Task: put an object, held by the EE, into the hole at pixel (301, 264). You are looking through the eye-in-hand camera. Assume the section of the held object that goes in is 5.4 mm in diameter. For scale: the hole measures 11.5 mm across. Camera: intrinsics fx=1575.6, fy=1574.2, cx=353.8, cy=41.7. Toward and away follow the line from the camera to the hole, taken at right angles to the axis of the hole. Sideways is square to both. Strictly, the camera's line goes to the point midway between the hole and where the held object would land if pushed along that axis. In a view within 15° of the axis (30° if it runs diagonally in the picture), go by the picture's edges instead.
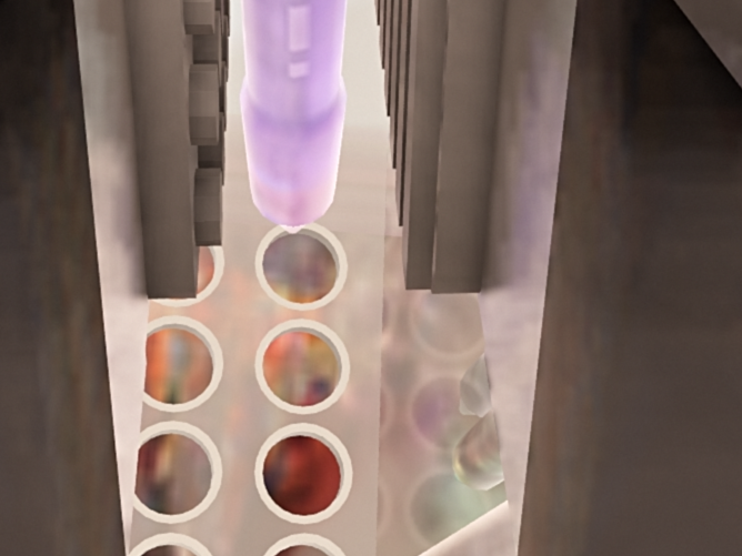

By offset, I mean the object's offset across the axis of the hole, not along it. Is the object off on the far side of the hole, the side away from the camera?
No
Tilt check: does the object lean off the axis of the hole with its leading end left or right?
right
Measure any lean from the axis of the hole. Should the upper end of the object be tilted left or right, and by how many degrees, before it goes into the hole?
Right, 8 degrees
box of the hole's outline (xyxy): [262, 227, 340, 303]
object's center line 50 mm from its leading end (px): (293, 72)
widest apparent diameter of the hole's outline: 79 px
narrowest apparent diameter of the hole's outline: 74 px
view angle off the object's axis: 19 deg
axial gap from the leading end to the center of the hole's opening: 25.2 mm
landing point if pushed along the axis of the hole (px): (266, 282)
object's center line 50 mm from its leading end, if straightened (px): (365, 76)
